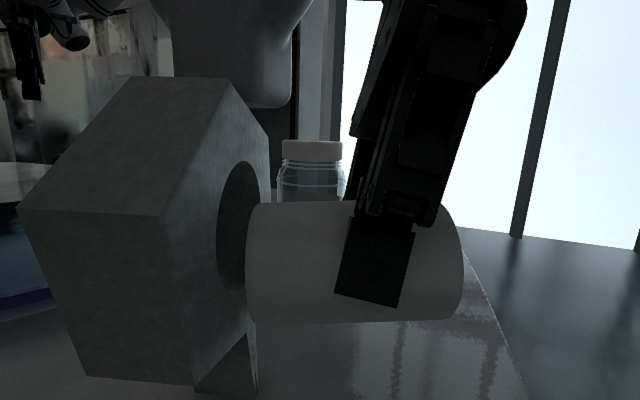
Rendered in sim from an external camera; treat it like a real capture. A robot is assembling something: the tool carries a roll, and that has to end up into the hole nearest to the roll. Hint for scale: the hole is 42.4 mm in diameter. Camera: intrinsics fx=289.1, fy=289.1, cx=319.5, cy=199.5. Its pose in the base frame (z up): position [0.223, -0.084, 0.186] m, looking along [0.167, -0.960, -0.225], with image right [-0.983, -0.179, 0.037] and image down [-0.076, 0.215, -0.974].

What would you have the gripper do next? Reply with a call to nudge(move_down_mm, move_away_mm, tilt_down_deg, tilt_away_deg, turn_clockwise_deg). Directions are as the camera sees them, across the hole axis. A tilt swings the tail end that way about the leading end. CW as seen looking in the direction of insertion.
nudge(-11.6, -6.4, 5, -4, 0)

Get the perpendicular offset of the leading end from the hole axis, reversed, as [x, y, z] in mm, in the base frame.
[-0.1, 1.4, 13.2]

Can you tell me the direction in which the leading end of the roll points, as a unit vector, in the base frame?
[0.98, 0.20, -0.06]

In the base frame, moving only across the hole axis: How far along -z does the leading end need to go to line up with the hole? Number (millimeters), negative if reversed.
-13.2

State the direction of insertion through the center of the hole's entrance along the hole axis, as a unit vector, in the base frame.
[0.99, 0.11, 0.00]
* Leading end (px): (257, 261)
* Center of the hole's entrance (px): (243, 225)
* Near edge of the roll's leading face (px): (243, 264)
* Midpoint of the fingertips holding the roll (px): (356, 272)
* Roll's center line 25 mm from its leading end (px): (330, 259)
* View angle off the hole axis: 72 deg
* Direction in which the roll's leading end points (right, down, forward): [-1.00, 0.03, -0.02]
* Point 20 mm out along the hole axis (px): (303, 229)
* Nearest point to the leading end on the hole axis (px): (256, 226)
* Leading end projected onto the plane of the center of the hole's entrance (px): (245, 261)
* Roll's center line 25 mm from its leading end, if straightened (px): (330, 266)
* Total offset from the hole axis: 13.2 mm
